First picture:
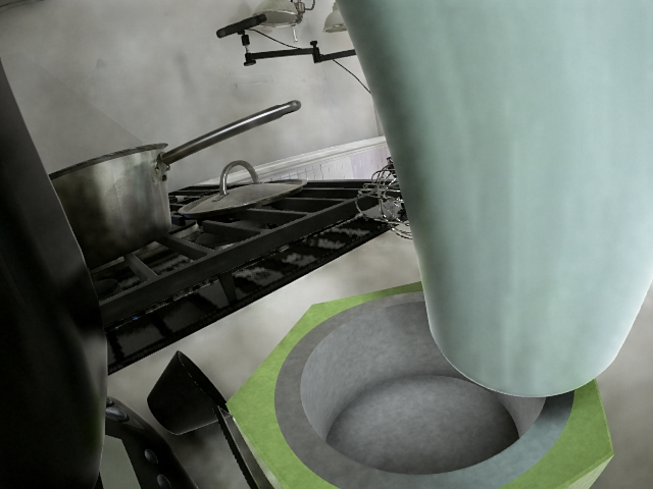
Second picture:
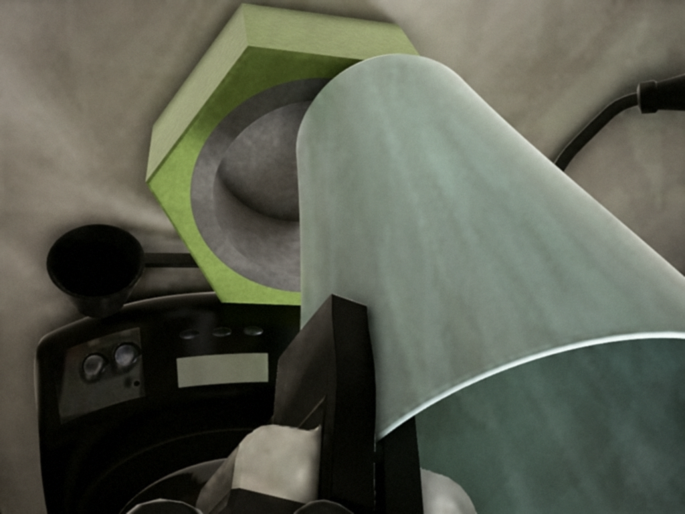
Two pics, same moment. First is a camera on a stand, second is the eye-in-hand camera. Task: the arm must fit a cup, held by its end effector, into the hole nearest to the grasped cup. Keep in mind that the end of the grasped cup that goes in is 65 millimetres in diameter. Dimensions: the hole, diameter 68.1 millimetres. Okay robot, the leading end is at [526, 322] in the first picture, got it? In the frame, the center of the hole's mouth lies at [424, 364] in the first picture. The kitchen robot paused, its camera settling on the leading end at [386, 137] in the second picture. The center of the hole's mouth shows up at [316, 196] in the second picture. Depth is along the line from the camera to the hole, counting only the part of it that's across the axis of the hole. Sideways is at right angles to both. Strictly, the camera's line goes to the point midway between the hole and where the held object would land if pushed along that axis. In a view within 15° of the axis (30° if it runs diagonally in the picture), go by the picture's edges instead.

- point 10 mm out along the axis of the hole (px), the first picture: [423, 336]
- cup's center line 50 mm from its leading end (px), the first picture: [537, 143]
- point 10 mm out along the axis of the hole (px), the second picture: [319, 211]
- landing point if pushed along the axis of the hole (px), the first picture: [523, 337]
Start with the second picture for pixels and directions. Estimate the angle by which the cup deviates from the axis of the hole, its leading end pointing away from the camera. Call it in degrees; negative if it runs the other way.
-5
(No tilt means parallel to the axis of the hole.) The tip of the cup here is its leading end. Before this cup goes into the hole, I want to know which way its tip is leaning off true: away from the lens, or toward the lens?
Toward the lens
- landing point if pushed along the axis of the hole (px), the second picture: [383, 129]
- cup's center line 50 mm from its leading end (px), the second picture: [430, 235]
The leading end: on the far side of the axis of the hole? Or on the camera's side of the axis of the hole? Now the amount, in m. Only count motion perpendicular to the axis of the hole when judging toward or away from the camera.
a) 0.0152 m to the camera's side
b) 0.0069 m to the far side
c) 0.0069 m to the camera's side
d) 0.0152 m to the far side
a
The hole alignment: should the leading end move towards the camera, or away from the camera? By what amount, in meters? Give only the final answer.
away, 0.0152 m
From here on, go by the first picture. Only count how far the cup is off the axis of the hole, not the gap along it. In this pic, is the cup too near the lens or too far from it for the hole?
Too far
